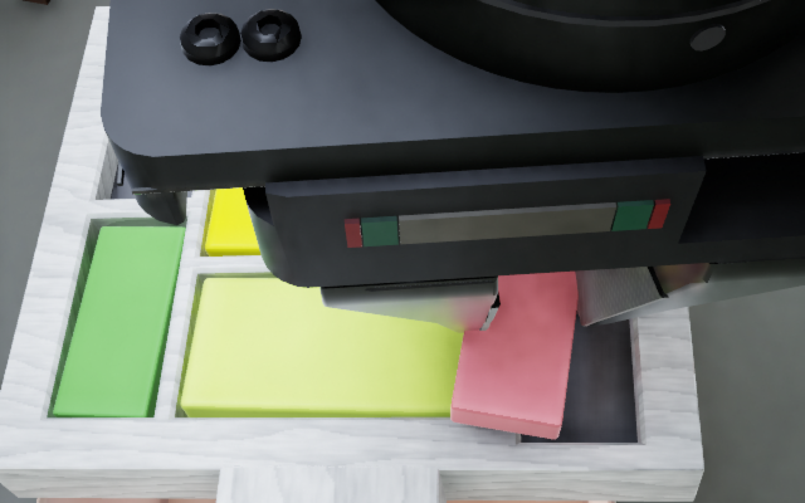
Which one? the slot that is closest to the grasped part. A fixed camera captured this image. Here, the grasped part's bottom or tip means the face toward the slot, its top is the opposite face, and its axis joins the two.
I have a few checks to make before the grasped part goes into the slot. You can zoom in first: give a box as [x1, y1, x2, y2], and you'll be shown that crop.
[340, 73, 770, 503]
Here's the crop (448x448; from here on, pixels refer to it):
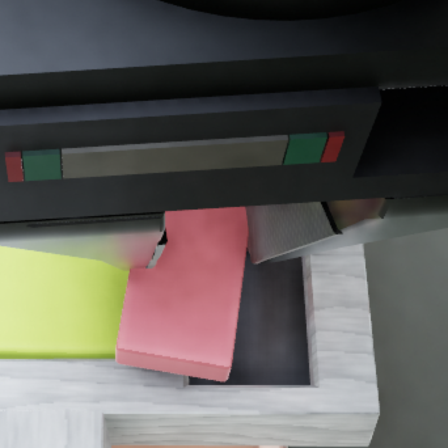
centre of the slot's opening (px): [246, 264]

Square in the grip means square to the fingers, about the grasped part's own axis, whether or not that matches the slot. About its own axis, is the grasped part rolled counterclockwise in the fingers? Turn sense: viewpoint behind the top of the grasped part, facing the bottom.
no

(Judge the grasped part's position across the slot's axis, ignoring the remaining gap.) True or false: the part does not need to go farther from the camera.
False
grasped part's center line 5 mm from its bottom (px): [190, 247]
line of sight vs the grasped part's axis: 26°
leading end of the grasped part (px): [188, 259]

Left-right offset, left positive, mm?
10 mm

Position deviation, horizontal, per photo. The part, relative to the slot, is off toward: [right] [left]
Left

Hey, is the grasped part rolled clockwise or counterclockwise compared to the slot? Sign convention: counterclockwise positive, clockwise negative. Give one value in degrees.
-8

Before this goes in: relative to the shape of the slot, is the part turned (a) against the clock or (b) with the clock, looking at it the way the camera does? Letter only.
b
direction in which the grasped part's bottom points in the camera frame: [0.03, 0.48, 0.87]
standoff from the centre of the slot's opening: 5 mm

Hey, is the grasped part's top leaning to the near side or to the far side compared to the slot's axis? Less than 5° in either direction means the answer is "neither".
neither

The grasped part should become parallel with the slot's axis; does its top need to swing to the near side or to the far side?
far side
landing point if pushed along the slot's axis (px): [188, 273]
